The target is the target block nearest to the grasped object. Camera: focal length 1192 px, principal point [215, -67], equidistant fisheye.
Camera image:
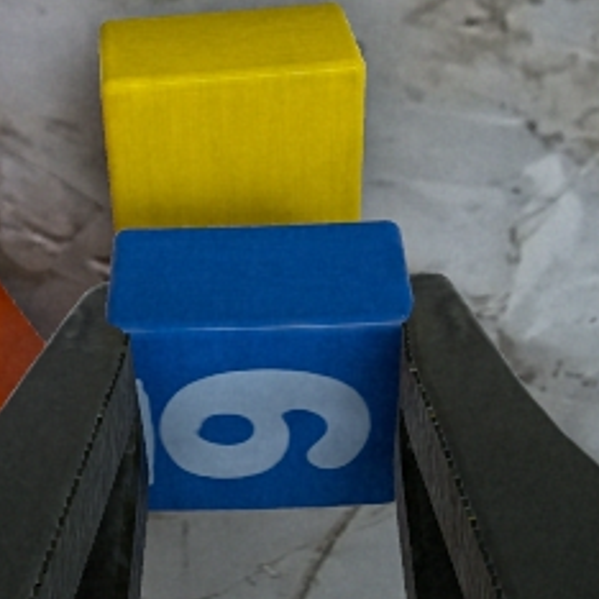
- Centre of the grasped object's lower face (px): [259, 321]
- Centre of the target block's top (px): [238, 182]
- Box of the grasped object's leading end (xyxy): [112, 213, 400, 410]
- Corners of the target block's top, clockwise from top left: [99, 86], [368, 64], [360, 264], [121, 287]
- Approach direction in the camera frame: [-0.10, -0.41, 0.90]
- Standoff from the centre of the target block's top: 16.5 mm
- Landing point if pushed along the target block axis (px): [241, 224]
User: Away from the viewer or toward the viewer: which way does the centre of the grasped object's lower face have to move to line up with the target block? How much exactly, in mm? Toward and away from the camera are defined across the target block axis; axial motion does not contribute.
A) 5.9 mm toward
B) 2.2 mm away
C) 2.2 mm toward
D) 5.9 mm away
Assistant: A
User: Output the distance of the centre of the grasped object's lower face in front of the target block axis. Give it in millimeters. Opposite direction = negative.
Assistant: -5.9
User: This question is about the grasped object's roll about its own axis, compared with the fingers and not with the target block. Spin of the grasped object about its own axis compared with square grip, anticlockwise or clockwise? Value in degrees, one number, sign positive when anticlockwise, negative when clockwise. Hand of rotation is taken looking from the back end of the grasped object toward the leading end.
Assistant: -1
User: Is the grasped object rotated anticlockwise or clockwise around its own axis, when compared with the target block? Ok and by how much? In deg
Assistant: 0°
